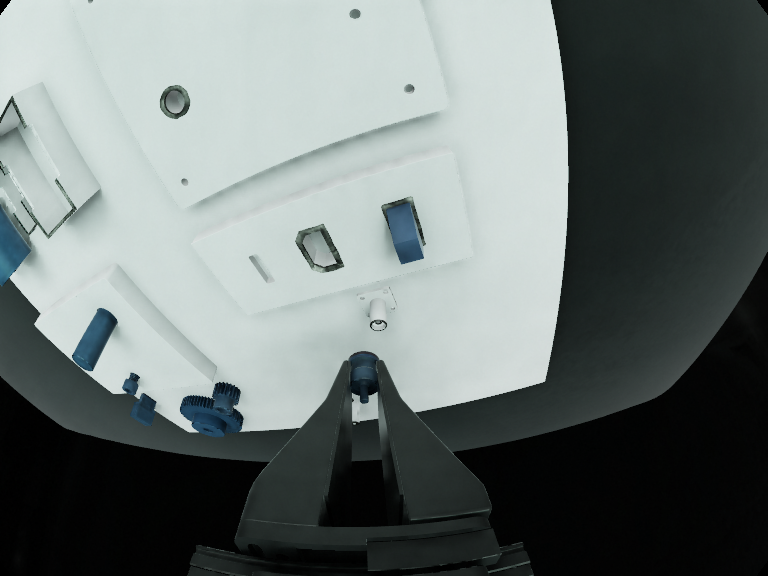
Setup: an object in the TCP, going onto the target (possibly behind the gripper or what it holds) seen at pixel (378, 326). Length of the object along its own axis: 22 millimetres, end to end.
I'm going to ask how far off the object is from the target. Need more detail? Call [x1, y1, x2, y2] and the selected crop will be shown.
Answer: [300, 280, 460, 440]
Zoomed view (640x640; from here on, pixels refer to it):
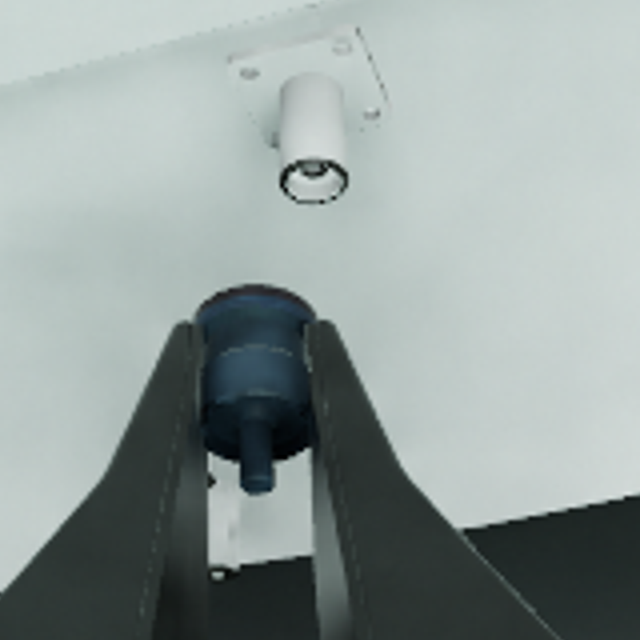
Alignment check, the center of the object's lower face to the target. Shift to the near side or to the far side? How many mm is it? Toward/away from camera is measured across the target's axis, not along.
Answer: 0.6 mm to the near side
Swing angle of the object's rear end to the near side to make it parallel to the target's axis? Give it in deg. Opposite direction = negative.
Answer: -7
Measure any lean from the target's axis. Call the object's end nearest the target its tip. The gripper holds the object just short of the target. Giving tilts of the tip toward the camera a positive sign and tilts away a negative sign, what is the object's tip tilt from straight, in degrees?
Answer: -7°
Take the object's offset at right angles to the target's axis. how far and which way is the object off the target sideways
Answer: 7.0 mm left
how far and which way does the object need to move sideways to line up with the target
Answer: 7.0 mm right
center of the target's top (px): (314, 184)
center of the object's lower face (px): (255, 324)
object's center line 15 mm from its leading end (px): (256, 433)
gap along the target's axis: 19.7 mm
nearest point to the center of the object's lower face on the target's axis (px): (318, 320)
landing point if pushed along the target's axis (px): (256, 188)
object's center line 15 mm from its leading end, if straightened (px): (254, 443)
